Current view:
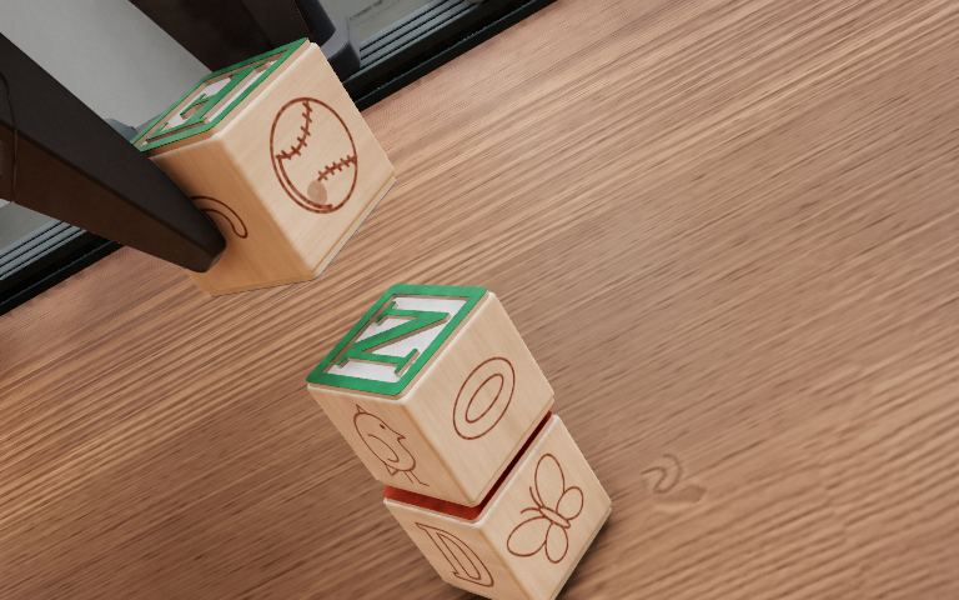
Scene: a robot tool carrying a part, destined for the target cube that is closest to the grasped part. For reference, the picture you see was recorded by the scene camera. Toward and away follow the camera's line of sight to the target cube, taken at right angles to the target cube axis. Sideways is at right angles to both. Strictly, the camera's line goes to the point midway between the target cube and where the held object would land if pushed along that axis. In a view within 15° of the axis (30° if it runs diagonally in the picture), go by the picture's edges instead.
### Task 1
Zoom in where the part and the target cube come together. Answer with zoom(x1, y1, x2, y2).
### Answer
zoom(140, 50, 630, 540)
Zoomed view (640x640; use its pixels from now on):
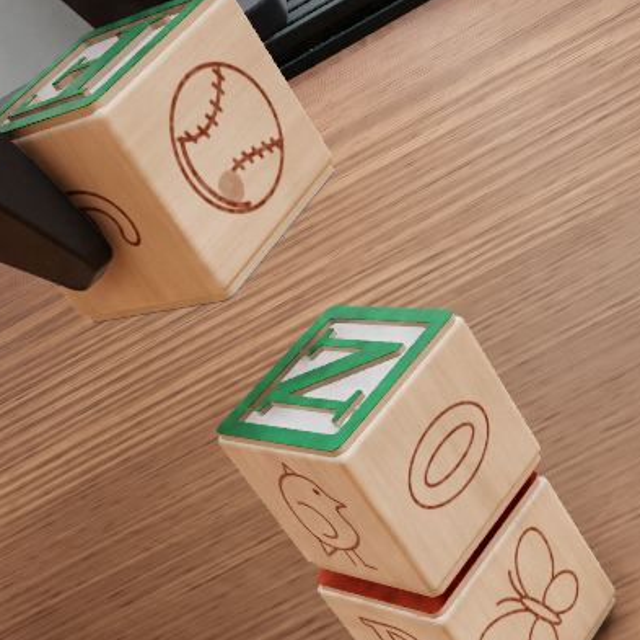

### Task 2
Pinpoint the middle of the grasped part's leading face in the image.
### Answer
[213, 245]

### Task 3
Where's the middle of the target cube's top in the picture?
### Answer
[332, 371]

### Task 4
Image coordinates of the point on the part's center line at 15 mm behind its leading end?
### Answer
[152, 157]

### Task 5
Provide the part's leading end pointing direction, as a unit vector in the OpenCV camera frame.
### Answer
[0.47, 0.75, 0.46]

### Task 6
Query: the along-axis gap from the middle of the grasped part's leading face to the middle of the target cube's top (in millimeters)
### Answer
24.9

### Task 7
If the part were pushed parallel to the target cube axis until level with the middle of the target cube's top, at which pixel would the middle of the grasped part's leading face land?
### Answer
[305, 377]

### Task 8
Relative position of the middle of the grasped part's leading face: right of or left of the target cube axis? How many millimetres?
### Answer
3.6 mm left

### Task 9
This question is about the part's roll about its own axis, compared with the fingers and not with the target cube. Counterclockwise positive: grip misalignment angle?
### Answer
+12°

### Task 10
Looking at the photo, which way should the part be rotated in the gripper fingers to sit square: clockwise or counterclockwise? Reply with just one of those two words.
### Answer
clockwise

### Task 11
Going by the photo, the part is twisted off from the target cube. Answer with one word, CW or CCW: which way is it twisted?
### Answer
CCW

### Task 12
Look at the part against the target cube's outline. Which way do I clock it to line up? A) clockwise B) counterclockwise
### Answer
A

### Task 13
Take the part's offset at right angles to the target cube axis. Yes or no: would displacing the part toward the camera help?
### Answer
Yes

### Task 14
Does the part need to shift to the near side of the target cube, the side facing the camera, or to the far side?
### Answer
near

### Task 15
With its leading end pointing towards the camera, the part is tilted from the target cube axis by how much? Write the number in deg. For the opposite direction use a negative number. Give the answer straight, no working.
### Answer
1
